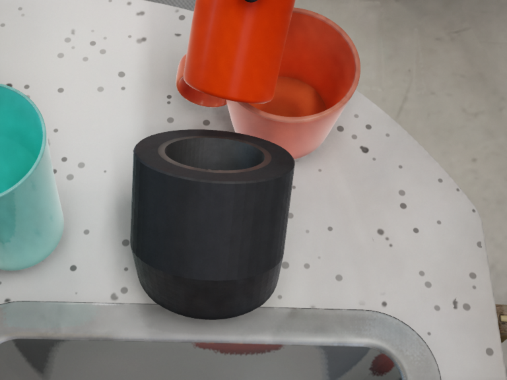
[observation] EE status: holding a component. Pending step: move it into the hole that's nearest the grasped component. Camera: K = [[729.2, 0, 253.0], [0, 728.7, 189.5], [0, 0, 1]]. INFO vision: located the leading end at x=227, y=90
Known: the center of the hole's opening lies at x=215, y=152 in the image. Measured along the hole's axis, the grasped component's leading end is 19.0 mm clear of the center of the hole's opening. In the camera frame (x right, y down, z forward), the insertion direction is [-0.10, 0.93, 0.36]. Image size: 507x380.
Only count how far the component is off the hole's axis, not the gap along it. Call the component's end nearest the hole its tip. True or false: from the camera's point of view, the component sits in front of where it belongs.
False
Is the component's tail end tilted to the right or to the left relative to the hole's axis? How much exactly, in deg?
7.7 deg right
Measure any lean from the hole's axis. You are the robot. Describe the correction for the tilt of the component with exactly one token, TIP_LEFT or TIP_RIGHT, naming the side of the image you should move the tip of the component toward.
TIP_RIGHT
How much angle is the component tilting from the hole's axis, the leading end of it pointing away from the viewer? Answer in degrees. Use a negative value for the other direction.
-1.1
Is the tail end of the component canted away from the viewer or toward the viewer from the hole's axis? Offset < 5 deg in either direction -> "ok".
ok
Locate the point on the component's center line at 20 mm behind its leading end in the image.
x=239, y=36
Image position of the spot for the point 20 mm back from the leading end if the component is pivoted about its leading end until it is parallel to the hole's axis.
x=232, y=35
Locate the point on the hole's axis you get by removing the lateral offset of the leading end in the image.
x=219, y=101
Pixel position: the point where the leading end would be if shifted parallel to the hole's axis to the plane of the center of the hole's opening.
x=223, y=139
